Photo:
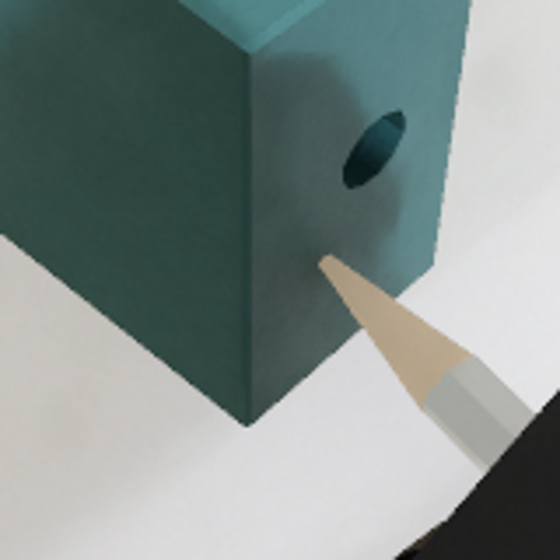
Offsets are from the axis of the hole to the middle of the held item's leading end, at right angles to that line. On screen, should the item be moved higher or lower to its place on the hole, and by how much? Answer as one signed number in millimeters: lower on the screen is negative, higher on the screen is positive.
+8.8 mm
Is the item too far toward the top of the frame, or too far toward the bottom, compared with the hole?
Too far toward the bottom
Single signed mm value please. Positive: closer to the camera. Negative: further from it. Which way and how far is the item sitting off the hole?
-4.9
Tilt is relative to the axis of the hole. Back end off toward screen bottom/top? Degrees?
Toward screen bottom, 7°
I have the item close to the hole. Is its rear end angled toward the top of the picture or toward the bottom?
Bottom
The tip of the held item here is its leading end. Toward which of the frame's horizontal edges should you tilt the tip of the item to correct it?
Toward the bottom edge
